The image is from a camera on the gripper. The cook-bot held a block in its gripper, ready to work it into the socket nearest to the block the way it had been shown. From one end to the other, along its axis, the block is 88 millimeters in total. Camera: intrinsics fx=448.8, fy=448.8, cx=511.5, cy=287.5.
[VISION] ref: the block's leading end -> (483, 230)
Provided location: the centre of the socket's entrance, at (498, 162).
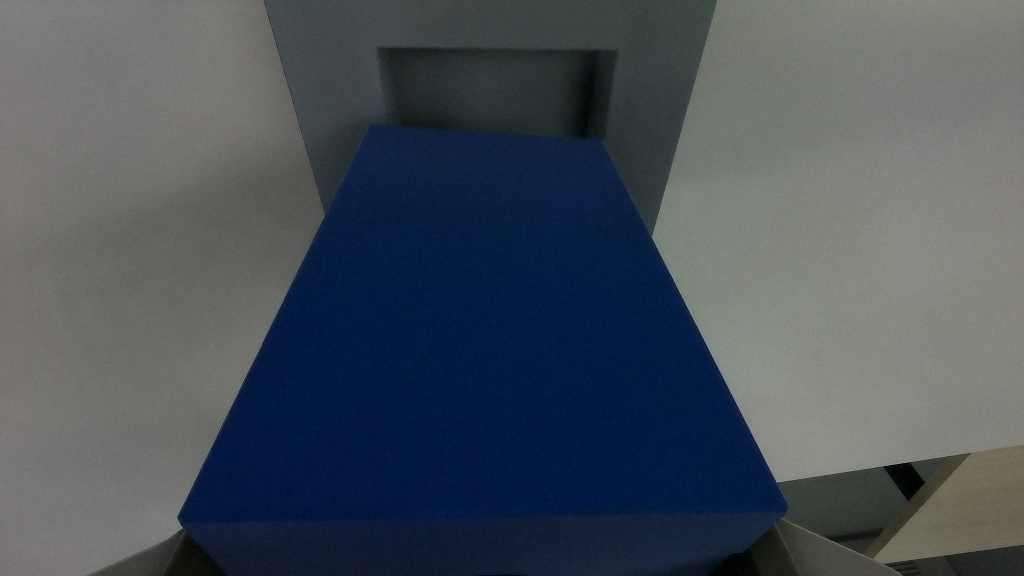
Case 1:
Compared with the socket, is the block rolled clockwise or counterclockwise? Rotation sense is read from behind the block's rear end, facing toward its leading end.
Clockwise
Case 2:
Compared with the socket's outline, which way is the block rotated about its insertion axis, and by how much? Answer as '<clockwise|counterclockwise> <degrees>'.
clockwise 4
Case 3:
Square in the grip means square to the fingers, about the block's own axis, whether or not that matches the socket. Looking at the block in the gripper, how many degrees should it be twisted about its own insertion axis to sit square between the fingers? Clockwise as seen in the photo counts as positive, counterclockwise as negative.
-2°
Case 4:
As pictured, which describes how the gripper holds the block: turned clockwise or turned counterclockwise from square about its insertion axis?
It's held turned clockwise from square.
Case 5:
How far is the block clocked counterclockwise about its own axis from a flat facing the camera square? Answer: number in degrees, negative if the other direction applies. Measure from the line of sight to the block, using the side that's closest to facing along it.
-3
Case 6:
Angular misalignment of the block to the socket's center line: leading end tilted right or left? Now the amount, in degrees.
0°
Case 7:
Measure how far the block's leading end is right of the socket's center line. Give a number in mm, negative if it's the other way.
-4
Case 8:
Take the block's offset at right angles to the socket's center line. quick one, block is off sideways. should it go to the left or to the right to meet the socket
to the right
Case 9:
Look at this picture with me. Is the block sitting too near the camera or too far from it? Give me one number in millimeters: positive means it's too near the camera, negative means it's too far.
-6 mm
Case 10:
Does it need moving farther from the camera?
No.
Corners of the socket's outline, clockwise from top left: (375, 47), (618, 49), (586, 245), (407, 249)
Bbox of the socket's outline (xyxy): [375, 47, 618, 249]
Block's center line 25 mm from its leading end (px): (484, 308)
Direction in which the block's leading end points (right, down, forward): [-0.05, -0.65, 0.75]
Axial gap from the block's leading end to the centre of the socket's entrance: 21 mm
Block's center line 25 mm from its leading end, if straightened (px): (485, 308)
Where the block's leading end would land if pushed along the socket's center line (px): (481, 184)
